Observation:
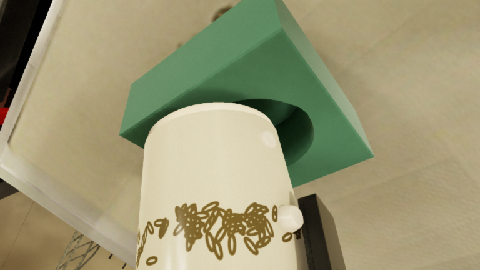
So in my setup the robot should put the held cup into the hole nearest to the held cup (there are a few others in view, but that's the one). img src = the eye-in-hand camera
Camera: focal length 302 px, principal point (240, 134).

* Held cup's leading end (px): (211, 136)
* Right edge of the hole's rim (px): (314, 139)
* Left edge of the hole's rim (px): (189, 146)
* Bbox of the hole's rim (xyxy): [189, 98, 314, 176]
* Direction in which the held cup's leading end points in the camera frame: [-0.13, -0.86, 0.49]
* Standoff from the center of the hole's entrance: 6 mm
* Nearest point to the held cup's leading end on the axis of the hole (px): (253, 152)
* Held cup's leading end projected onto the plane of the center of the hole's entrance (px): (211, 126)
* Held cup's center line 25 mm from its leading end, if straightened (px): (212, 181)

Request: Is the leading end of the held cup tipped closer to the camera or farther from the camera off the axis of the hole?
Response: Closer

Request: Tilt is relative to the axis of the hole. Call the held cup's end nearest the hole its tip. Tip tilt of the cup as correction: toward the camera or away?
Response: As correction, the tip should be tilted 10° away from the camera.

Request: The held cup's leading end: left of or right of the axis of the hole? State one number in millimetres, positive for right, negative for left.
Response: -20

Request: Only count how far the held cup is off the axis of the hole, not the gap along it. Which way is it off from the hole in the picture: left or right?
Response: Left

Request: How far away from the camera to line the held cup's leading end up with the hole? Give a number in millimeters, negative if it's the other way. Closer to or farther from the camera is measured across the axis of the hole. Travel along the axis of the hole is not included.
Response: 15

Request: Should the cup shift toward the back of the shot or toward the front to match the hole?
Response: Toward the back

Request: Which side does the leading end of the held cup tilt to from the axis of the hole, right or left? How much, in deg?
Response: 4° left
